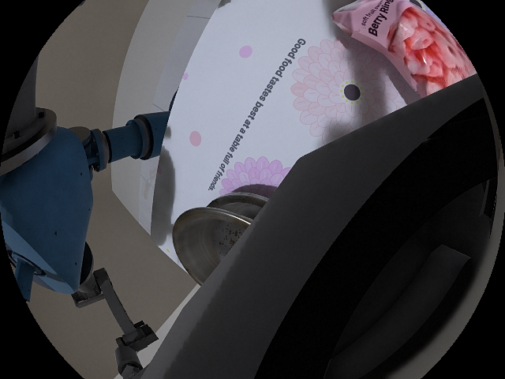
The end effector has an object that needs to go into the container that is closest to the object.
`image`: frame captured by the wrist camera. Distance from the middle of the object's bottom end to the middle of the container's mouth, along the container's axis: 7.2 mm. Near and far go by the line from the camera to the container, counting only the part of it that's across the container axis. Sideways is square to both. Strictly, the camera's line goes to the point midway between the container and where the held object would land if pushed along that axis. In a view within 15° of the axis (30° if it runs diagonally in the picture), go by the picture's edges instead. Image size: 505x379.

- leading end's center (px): (245, 248)
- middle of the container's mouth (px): (249, 250)
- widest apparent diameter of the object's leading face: 70 px
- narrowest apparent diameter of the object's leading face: 46 px
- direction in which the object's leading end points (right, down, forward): [0.38, -0.38, 0.85]
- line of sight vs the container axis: 49°
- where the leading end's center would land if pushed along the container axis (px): (247, 245)
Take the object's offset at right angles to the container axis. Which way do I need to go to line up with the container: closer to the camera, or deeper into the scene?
Deeper into the scene.
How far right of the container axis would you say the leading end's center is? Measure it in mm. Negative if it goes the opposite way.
-7.0
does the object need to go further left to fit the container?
no
